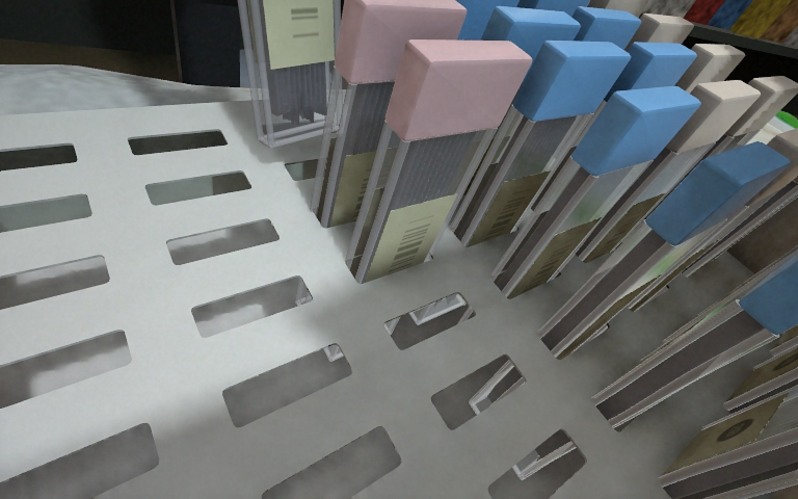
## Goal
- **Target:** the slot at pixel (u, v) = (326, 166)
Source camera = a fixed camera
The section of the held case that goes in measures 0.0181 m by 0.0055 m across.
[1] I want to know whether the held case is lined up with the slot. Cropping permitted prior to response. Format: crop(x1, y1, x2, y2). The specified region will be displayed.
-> crop(200, 0, 460, 260)
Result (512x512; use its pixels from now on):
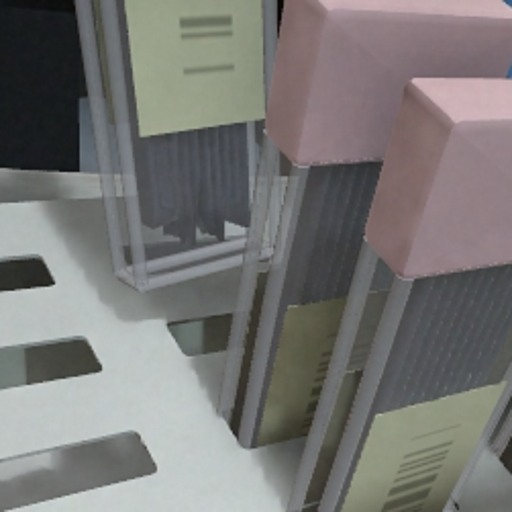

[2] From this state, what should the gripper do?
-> Swing the held case's top 11° right and 13° towards the camera, pivoting on its lower end. Turn it 11° clockwise, as seen from its top. Shift the held case 6 mm right and 1 mm towards the camera. Then guide it straight in.

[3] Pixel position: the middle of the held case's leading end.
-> (201, 267)

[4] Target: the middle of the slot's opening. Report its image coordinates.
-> (248, 328)

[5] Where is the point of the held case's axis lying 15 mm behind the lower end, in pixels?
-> (189, 114)

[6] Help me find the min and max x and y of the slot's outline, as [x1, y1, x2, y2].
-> [167, 302, 323, 355]

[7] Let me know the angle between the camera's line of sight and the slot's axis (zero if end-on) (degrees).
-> 52

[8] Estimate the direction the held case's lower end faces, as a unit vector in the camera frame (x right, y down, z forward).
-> [-0.06, 0.80, 0.59]

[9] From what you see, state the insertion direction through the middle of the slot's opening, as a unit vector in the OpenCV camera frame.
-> [-0.27, 0.64, 0.72]

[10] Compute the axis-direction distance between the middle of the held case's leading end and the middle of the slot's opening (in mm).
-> 6

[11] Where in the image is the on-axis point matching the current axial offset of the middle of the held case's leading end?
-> (256, 283)

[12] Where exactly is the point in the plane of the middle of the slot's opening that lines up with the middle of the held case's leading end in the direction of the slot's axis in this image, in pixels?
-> (196, 312)
